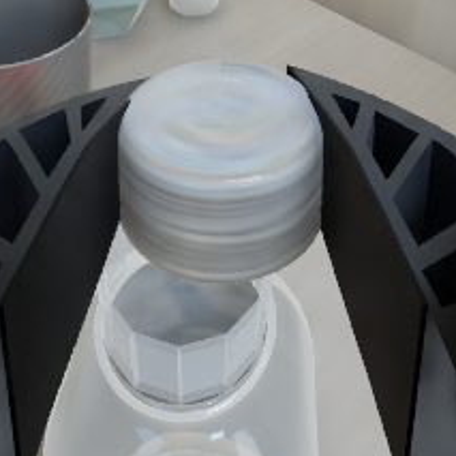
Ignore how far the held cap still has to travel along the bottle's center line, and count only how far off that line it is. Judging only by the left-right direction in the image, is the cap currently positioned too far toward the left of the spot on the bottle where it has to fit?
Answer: No
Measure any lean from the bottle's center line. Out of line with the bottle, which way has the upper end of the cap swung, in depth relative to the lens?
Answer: Away from the lens
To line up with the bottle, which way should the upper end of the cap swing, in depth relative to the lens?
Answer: Toward the lens
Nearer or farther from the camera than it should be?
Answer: farther
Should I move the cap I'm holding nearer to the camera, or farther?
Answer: I should move it nearer.
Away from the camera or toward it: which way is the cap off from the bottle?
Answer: away
